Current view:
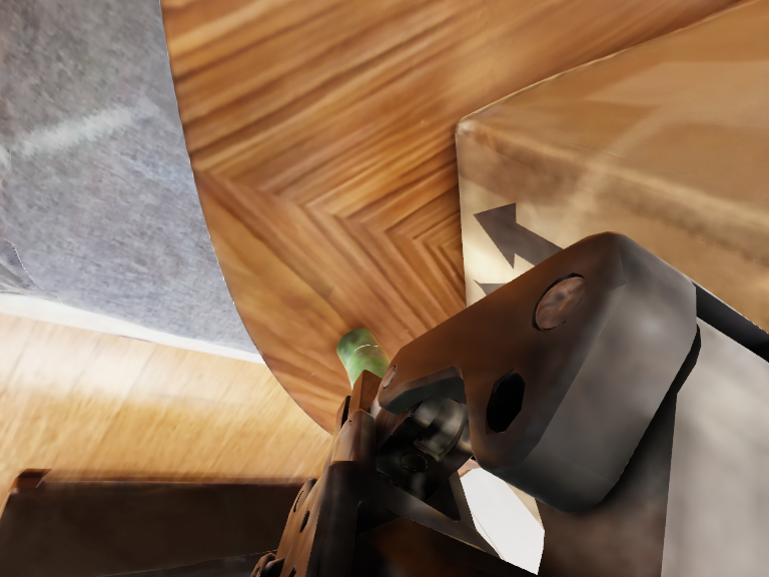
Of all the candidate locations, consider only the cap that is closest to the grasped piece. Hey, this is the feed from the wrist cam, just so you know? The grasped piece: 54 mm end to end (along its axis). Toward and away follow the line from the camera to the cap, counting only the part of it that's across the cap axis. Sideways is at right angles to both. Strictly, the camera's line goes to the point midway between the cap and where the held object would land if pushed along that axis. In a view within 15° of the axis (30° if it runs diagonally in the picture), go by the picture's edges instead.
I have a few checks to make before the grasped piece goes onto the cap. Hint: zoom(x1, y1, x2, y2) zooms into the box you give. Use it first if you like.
zoom(290, 280, 400, 390)
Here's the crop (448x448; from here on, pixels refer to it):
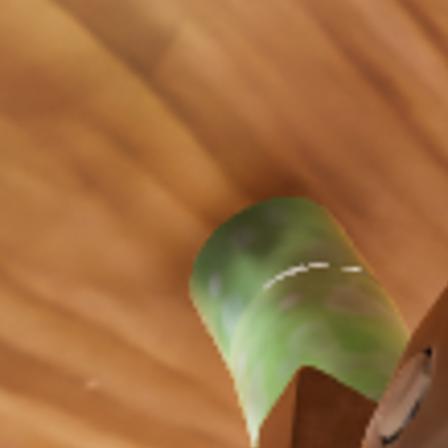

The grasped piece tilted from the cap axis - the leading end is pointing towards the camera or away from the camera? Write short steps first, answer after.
Leading end at [308, 325]
10 mm back along its center line: [328, 373]
If it were straight, that would be at [348, 388]
The difference has a component of 19.6 px towards the camera
At about 6.51 px/mm, that's 19.6 / 6.51 = 3.0 mm
Its tail end leans asin(3.0 / 10) = 17° that way, so its leading end points away from the camera
Answer: Away

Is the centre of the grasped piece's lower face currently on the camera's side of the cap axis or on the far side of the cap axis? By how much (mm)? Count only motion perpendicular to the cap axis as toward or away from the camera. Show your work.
Leading end at [308, 325], cap at [296, 308]
Gap along the axis ≈ 3.6 mm
Pushed straight on, it lands at [295, 304]
Its miss has a component of 4.8 px towards the camera
Scale that way ≈ 6.4 px/mm
Offset = 4.8 / 6.4 = 0.7 mm
Answer: 0.7 mm to the camera's side

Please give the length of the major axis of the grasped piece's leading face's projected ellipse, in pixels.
155

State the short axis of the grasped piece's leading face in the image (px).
133

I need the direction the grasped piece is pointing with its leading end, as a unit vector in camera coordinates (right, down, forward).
[-0.24, -0.31, 0.92]

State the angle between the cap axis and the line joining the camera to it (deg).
47

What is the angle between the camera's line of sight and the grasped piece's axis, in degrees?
31

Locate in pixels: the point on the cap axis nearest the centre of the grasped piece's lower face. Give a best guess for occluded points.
[310, 330]
